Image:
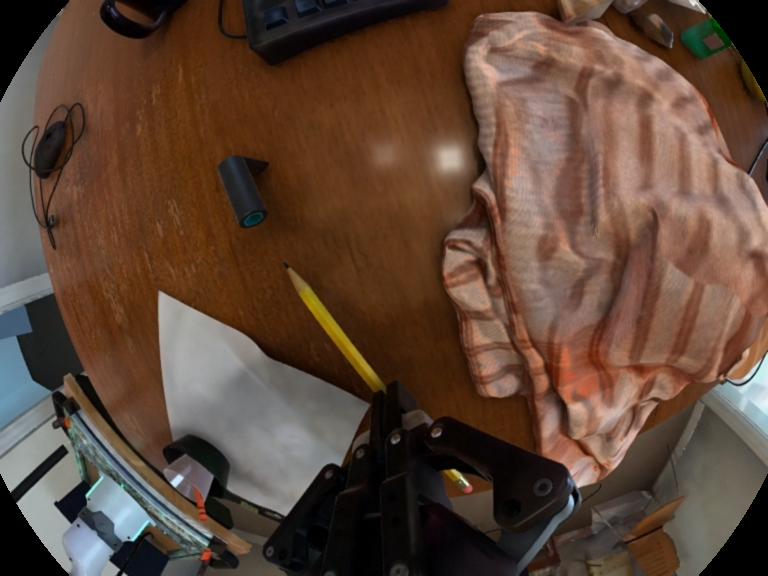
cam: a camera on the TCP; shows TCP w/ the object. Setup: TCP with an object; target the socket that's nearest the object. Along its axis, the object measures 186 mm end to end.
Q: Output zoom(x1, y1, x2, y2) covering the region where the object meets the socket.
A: zoom(200, 190, 340, 330)
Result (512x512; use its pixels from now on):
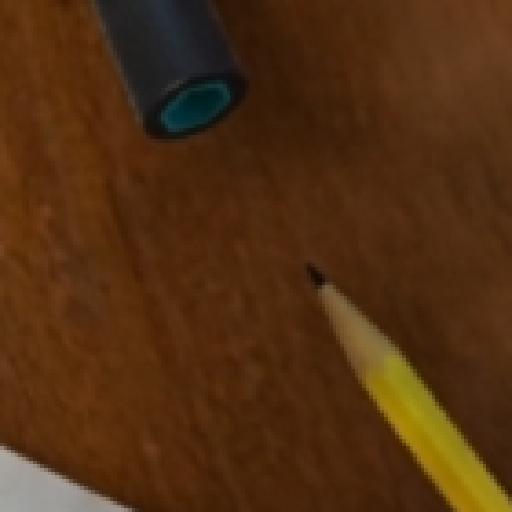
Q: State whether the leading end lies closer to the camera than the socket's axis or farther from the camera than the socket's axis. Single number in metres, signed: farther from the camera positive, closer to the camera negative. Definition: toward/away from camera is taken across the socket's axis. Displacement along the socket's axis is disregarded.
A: 0.0014
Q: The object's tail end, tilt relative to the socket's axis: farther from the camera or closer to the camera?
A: Farther
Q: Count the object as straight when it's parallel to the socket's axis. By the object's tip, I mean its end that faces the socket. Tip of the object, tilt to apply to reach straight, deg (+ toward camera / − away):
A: -6.4°
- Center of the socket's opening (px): [196, 107]
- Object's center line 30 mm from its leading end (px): [428, 433]
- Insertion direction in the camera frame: [-0.49, -0.87, 0.07]
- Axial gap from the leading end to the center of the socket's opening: 0.0293 m
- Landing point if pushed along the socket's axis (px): [227, 96]
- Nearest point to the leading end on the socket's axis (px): [274, 275]
